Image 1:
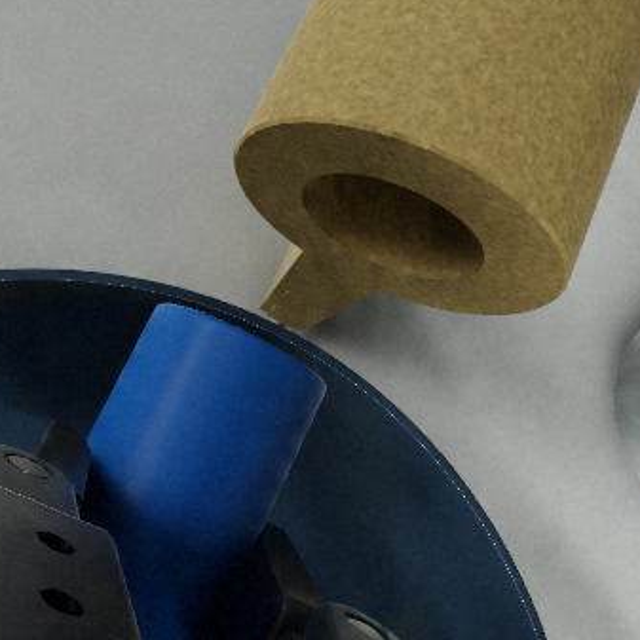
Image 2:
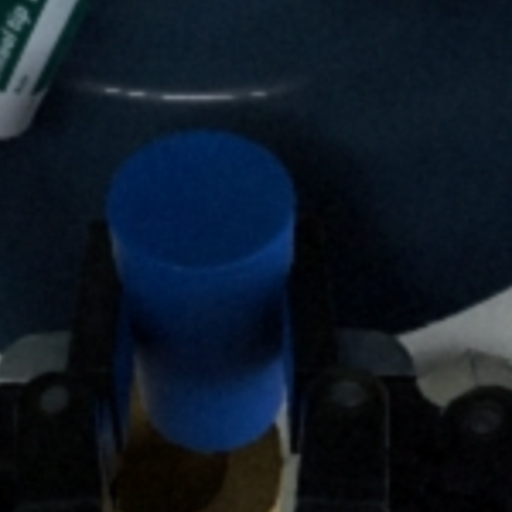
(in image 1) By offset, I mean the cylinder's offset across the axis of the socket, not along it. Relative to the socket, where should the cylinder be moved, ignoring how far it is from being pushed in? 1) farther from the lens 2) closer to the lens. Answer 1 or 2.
2
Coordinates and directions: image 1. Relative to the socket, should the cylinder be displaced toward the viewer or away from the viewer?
Toward the viewer
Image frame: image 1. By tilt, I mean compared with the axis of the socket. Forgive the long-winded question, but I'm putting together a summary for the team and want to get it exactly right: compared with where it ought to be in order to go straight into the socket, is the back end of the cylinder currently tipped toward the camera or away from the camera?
Away
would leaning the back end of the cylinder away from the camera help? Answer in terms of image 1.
no
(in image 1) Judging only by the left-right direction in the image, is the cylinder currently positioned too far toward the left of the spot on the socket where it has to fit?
Yes
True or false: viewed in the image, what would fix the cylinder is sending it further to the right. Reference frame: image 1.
True
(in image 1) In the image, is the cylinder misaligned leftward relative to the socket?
Yes
